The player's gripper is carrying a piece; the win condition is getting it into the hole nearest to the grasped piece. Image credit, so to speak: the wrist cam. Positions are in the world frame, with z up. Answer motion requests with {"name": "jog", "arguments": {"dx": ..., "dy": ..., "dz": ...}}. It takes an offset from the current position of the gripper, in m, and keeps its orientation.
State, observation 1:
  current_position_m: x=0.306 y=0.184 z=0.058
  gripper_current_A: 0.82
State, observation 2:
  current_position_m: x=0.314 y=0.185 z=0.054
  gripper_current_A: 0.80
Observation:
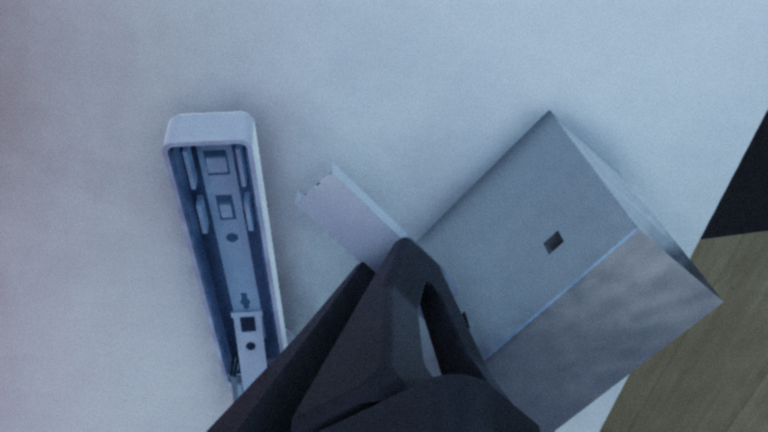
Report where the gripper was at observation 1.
x=0.306 y=0.184 z=0.058
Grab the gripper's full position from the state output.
x=0.314 y=0.185 z=0.054
